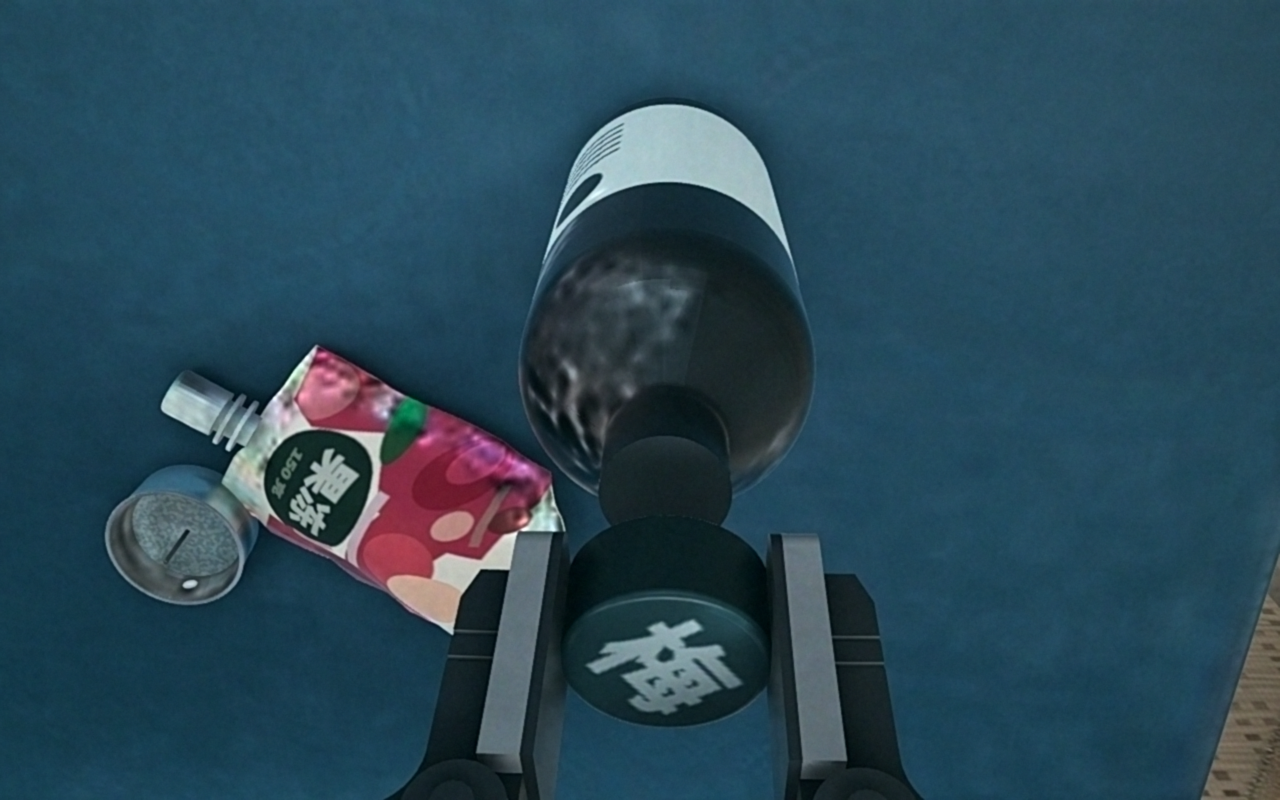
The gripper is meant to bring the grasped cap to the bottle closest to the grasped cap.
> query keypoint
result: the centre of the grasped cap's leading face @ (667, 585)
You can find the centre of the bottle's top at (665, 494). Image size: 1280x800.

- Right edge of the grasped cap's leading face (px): (768, 588)
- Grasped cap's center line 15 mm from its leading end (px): (666, 668)
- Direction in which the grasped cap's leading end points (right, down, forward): [0.04, -0.63, 0.78]
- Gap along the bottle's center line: 35.0 mm
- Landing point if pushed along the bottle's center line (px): (669, 465)
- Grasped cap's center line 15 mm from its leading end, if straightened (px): (667, 652)
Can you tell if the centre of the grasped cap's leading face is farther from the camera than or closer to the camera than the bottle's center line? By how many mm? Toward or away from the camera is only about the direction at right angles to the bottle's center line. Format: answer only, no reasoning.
Closer, 6.0 mm
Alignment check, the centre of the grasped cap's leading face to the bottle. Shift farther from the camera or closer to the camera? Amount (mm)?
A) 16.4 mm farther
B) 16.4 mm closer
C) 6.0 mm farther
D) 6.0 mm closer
C
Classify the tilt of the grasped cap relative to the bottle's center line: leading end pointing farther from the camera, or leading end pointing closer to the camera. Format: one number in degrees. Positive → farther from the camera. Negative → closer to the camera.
-12
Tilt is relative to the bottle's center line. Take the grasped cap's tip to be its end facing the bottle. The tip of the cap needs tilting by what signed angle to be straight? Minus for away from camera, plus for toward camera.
-12°
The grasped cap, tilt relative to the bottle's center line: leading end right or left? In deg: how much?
0°
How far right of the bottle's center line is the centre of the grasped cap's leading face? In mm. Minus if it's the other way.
+0.6
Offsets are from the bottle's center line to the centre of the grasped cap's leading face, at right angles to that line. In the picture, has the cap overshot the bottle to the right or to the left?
It has overshot to the right.
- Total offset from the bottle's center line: 6.0 mm
